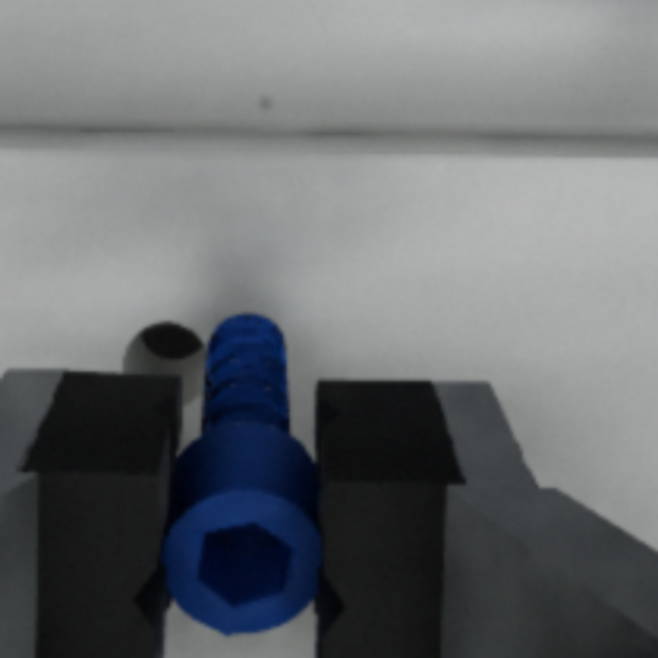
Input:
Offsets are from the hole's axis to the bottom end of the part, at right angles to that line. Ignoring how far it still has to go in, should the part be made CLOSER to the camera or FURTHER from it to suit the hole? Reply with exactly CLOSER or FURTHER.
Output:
FURTHER

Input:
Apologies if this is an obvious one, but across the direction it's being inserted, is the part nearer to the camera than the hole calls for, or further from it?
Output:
nearer

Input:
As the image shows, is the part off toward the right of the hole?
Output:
Yes

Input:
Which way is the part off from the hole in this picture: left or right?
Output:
right

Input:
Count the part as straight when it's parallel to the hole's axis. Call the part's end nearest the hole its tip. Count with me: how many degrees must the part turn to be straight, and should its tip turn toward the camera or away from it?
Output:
12.9 degrees, away from the camera.

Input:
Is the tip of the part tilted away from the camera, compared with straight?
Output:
No

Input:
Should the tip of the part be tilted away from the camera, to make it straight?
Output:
Yes
